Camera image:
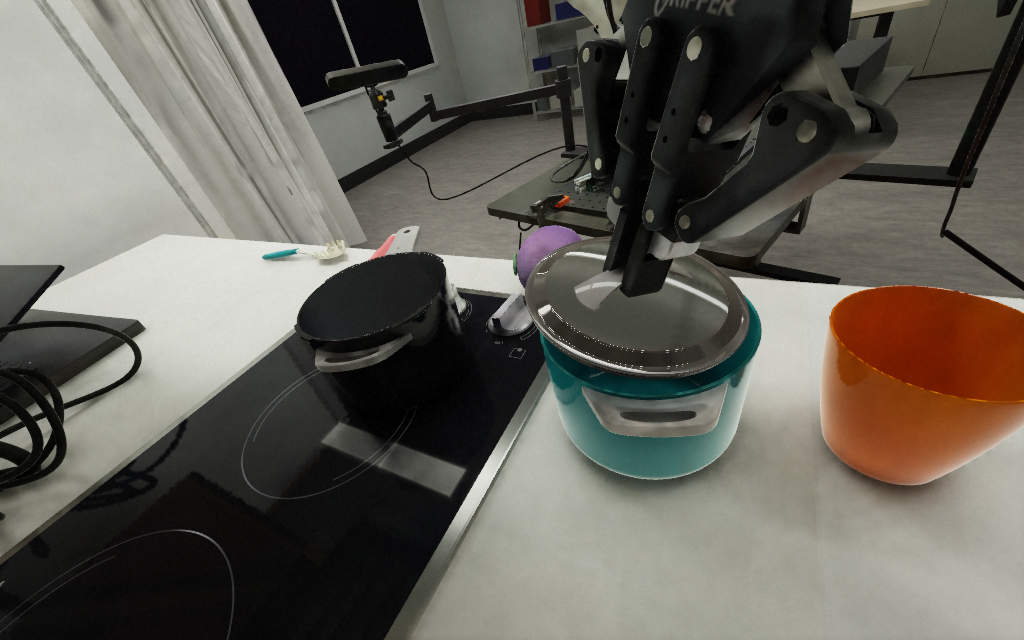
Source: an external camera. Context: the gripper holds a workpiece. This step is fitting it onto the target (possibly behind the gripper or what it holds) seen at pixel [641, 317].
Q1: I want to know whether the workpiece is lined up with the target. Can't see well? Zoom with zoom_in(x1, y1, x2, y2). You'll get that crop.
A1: zoom_in(420, 180, 800, 560)
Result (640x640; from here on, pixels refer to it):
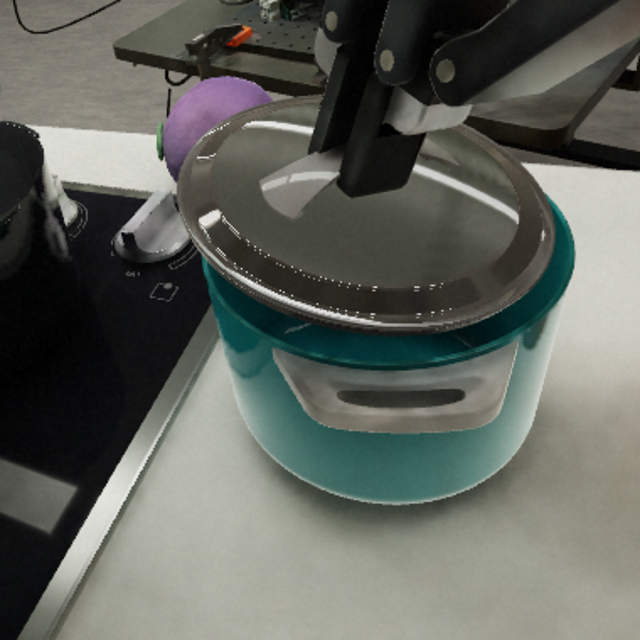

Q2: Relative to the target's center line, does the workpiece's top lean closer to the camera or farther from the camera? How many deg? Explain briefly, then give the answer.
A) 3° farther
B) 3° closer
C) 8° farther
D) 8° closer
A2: Leading end at (354, 200)
10 mm back along its center line: (360, 175)
If it were straight, that would be at (354, 174)
The difference has a component of 0.9 px closer to the camera
At about 1.81 px/mm, that's 0.9 / 1.81 = 0.5 mm
Its top leans asin(0.5 / 10) = 3° that way, so its leading end points farther from the camera
Answer: B

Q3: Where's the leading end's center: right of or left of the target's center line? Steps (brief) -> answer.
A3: Leading end at (354, 200), target at (373, 231)
Gap along the axis ≈ 12.5 mm
Pushed straight on, it lands at (355, 231)
Its miss has a component of 18.0 px left
Scale that way ≈ 3.21 px/mm
Offset = 18.0 / 3.21 = 5.6 mm
Answer: Left

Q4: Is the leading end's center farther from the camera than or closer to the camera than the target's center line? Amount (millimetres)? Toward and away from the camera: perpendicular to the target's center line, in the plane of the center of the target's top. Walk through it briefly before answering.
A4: Leading end at (354, 200), target at (373, 231)
Gap along the axis ≈ 12.5 mm
Pushed straight on, it lands at (355, 231)
Its miss has a component of 0.7 px farther from the camera
Scale that way ≈ 1.9 px/mm
Offset = 0.7 / 1.9 = 0.4 mm
Answer: 0.4 mm farther

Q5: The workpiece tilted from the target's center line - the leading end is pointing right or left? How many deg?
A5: 11° left

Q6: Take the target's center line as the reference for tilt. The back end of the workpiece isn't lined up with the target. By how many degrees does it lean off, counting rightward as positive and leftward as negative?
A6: +11°

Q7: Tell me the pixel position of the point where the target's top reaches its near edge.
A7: (378, 366)

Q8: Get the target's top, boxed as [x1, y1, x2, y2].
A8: [202, 140, 576, 365]

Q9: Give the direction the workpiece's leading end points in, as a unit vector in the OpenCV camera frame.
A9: [0.03, 0.74, 0.67]

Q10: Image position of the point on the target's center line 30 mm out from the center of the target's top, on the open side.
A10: (372, 153)
